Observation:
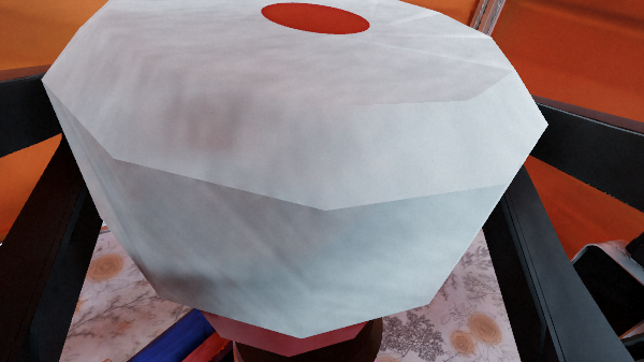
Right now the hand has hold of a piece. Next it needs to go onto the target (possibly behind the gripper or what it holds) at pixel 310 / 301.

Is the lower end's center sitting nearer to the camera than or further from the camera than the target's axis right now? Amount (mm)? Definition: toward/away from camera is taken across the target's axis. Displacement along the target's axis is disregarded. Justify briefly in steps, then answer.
Lower end at x=291, y=245, target at x=310, y=301
Gap along the axis ≈ 17.3 mm
Pushed straight on, it lands at x=286, y=281
Its miss has a component of 15.7 px further from the camera
Scale that way ≈ 2.97 px/mm
Offset = 15.7 / 2.97 = 5.3 mm
Final answer: 5.3 mm further
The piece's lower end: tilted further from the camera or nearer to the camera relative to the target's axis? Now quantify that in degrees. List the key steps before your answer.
If it were straight, the piece would be seen about 39° from end-on
It's seen about 38° from end-on
Its top leans 39 - 38 = 1° nearer to the camera, so its lower end points further from the camera
Final answer: 1 deg further
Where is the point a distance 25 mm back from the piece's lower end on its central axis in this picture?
x=298, y=177
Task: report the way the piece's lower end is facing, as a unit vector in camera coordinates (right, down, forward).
[-0.12, 0.78, 0.62]
